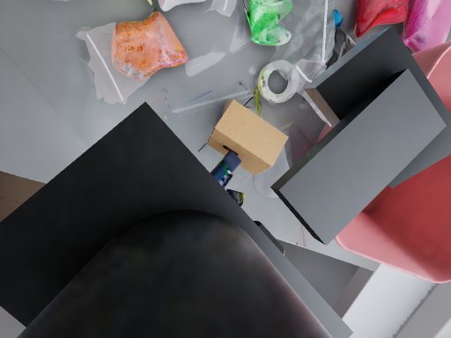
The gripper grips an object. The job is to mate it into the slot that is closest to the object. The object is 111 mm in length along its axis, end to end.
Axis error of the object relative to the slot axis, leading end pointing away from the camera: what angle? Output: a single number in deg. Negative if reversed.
10.2
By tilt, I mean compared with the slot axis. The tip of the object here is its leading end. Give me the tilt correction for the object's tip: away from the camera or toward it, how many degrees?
Toward the camera, 10.2°
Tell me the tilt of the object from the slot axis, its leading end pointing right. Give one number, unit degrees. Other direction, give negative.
9.2
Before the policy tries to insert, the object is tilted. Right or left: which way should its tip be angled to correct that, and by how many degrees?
Left, 9.2 degrees
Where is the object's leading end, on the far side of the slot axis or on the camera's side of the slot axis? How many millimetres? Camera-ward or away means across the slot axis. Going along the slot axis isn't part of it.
Hard to tell from this view: somewhere between 9.0 mm to the camera's side and 1.0 mm to the far side. A closer look or another angle would help.
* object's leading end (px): (235, 156)
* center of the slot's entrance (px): (230, 150)
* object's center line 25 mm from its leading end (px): (218, 175)
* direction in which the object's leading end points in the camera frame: [0.59, -0.66, 0.47]
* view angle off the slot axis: 67.4°
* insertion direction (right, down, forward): [0.49, -0.81, 0.31]
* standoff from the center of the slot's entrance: 2.5 mm
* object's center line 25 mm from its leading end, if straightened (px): (221, 180)
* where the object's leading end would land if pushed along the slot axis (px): (237, 153)
